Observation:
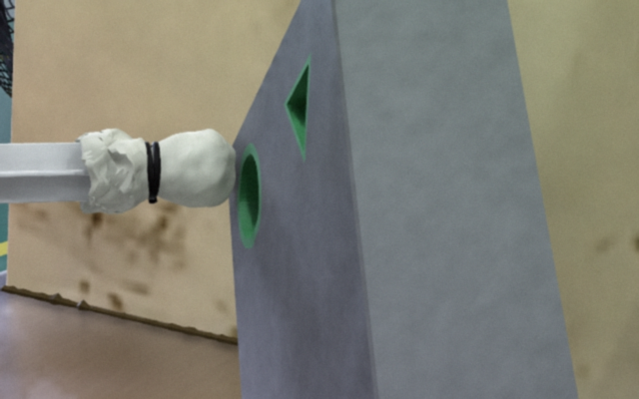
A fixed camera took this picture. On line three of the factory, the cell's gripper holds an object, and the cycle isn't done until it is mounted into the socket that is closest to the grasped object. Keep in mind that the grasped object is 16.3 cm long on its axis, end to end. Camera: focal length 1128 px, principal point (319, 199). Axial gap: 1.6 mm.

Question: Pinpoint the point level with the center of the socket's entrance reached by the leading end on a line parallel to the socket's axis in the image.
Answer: (240, 169)
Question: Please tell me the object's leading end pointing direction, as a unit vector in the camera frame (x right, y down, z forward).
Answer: [0.96, -0.03, 0.28]
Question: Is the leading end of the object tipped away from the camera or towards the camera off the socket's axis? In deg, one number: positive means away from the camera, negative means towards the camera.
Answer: 0
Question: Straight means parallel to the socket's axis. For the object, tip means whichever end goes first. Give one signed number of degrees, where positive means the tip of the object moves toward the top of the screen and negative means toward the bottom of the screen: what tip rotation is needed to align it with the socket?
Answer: -3
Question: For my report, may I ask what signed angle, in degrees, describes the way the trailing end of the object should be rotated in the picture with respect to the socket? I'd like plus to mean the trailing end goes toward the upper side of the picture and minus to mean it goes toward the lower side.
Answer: +3°
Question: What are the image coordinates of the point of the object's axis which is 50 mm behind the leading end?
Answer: (21, 174)
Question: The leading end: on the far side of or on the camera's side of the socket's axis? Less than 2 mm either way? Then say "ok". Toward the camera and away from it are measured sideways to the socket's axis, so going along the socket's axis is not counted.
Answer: far side
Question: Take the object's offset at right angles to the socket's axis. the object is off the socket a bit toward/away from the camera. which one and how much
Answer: away, 9.8 mm
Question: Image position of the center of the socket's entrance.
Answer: (248, 197)
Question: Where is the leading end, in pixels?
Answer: (234, 169)
